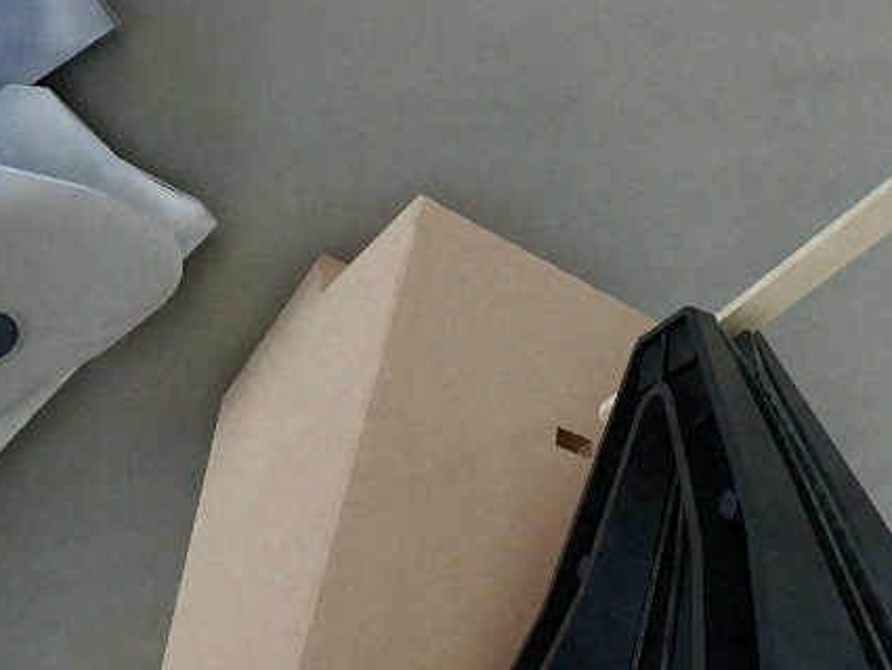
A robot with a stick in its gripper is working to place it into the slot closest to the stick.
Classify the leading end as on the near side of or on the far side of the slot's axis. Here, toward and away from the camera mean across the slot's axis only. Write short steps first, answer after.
Leading end at (607, 421), slot at (574, 443)
Gap along the axis ≈ 11.1 mm
Pushed straight in, it lands at (563, 449)
Its miss has a component of 13.2 px to the near side
Scale that way ≈ 4.42 px/mm
Offset = 13.2 / 4.42 = 3.0 mm
Final answer: Near side
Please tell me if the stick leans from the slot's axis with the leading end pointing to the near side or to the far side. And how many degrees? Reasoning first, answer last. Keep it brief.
If it were straight, the stick would be seen about 49° from end-on
It's seen about 46° from end-on
Its tail end leans 49 - 46 = 3° to the near side, so its leading end points to the far side
Final answer: 3° to the far side
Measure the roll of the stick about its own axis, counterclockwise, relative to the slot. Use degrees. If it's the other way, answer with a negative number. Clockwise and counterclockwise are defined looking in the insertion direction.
0
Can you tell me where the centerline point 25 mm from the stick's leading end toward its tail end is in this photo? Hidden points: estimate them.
(712, 341)
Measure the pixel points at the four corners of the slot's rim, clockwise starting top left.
(556, 426), (592, 440), (592, 460), (555, 445)
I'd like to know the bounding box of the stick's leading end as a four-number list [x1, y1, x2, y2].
[594, 412, 619, 429]
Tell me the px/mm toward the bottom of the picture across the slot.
6.3
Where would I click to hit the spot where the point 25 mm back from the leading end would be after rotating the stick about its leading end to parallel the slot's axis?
(723, 348)
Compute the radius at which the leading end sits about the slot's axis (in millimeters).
3.0
